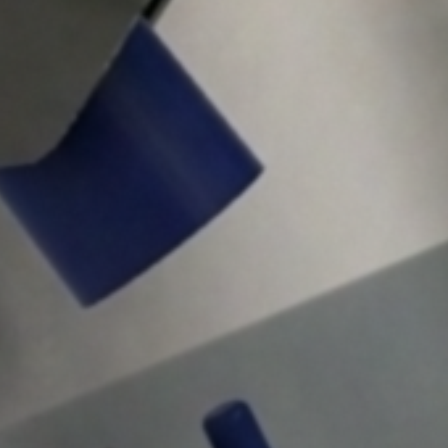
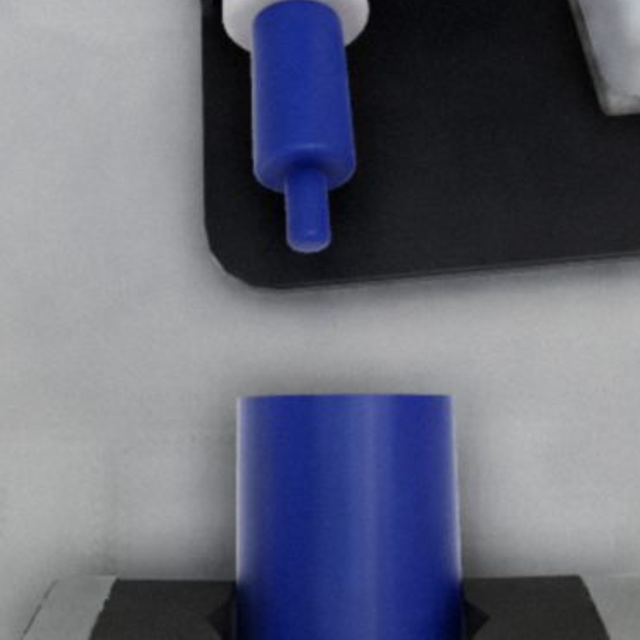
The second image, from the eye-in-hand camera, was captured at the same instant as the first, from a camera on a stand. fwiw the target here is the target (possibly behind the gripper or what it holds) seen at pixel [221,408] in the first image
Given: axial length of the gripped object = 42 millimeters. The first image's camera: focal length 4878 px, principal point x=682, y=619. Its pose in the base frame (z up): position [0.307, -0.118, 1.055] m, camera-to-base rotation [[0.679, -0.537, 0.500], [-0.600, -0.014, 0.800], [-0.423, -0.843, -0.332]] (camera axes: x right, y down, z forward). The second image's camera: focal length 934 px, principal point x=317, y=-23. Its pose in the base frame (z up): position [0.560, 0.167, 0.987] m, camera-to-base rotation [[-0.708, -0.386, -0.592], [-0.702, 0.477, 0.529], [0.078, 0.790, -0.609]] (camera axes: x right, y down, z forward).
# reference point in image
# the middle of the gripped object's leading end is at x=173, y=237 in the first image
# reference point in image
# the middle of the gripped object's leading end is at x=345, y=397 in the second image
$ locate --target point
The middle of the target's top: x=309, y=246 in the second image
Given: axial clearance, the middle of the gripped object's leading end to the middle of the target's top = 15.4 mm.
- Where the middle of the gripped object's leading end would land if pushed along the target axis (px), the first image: x=258, y=399
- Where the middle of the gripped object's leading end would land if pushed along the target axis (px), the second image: x=330, y=230

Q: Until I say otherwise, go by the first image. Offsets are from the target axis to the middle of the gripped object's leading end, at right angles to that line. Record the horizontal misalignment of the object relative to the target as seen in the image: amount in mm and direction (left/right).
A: 3.1 mm right

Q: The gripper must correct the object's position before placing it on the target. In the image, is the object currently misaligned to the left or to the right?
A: To the right
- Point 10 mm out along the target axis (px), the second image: x=317, y=348

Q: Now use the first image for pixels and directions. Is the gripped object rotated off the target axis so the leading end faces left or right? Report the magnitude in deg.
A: Right, 10.2 deg

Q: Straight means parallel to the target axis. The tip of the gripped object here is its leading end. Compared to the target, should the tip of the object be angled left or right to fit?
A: Left.
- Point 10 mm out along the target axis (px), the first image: x=166, y=304
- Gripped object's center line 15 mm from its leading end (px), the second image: x=348, y=600

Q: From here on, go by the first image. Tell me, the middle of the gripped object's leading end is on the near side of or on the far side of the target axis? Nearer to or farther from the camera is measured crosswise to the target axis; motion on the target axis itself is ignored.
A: Near side

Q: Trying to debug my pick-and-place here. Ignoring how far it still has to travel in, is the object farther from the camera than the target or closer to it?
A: Closer
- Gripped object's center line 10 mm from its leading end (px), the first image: x=97, y=140

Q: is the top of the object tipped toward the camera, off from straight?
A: no

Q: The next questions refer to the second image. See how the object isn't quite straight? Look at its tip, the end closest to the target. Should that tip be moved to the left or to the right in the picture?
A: Left

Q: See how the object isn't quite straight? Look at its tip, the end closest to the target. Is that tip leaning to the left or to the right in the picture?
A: Right

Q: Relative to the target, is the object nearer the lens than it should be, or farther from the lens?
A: Nearer

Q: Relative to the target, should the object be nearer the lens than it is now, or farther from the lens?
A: Farther
